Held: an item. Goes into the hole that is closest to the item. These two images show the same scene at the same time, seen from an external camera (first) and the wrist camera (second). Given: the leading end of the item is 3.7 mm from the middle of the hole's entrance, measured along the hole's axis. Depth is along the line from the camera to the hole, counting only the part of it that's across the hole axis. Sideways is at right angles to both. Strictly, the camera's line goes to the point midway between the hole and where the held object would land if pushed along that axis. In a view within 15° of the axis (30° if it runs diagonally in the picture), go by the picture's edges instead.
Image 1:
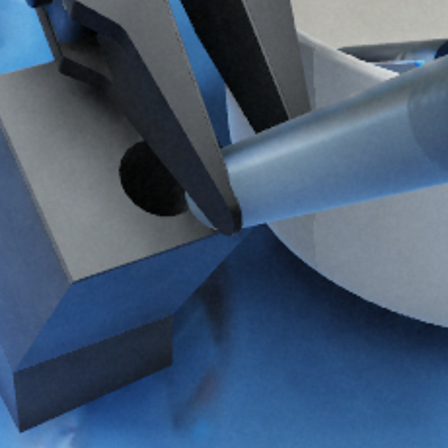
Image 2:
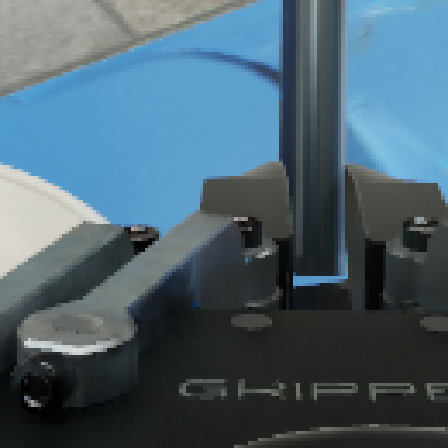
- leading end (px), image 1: (223, 190)
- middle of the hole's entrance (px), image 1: (160, 177)
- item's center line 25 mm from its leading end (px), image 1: (289, 170)
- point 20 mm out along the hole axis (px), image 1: (205, 112)
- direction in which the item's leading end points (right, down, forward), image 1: [-0.15, 0.20, 0.97]
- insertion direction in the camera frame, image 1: [-0.19, 0.51, 0.84]
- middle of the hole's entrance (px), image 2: (355, 302)
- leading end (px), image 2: (310, 273)
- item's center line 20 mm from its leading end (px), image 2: (312, 156)
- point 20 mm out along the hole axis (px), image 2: (342, 187)
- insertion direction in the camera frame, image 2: [0.12, 0.97, 0.20]
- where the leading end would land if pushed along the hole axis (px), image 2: (313, 294)
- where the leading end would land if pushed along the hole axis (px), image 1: (214, 201)
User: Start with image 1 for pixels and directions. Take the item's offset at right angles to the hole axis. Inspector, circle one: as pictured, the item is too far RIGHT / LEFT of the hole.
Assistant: Right
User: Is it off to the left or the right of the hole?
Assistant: right
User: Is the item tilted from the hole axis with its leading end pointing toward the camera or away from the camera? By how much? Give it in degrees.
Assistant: 17 deg away
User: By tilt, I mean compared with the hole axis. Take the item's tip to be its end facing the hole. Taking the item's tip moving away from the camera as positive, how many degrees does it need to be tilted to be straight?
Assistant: -17°
